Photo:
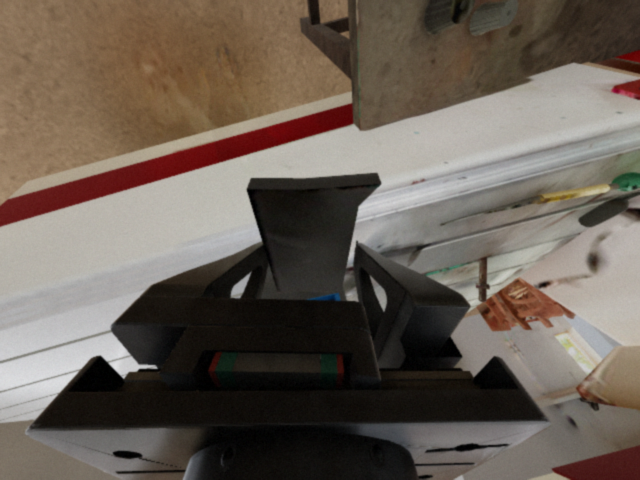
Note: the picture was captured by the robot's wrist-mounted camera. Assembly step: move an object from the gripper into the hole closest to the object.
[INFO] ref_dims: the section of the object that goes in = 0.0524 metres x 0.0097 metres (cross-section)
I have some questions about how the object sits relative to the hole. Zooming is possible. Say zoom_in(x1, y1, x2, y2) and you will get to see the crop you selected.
zoom_in(180, 120, 430, 370)
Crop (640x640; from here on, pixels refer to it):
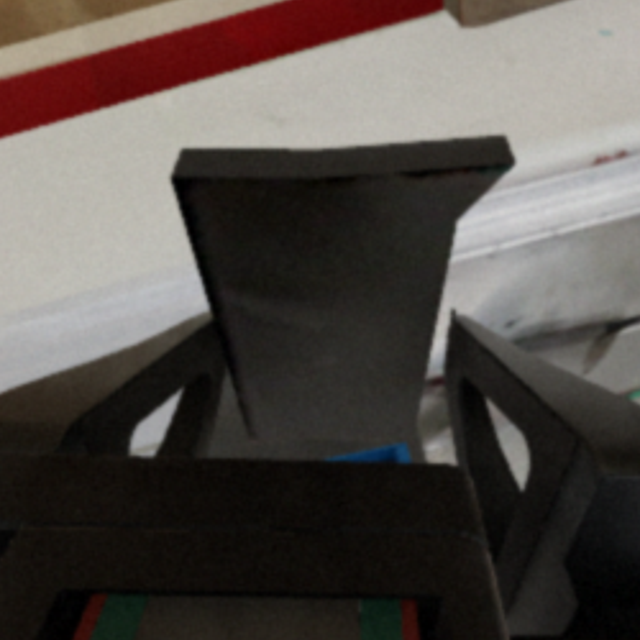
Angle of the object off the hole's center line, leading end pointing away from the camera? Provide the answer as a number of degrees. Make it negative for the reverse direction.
-4
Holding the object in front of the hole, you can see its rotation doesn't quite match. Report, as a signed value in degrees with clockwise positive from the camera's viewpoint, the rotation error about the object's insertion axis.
+11 degrees
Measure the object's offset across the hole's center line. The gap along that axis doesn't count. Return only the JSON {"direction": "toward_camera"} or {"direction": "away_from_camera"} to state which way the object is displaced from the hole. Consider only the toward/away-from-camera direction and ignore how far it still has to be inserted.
{"direction": "toward_camera"}
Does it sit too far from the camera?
No.
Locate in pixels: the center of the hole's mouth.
[335, 476]
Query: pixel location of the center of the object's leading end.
[332, 427]
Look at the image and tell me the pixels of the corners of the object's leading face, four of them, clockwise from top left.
[254, 416], [411, 412], [413, 439], [250, 443]
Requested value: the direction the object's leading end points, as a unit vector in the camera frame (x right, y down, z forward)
[0.03, 0.67, 0.74]
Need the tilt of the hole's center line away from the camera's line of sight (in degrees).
20°
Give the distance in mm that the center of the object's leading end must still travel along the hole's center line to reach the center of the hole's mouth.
Unclear from this far: roughly 53 to 78 mm. A closer look would settle it.
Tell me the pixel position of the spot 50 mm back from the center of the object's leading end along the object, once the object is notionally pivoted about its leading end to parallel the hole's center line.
[318, 341]
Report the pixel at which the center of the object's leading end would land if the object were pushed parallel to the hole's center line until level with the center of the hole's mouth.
[343, 494]
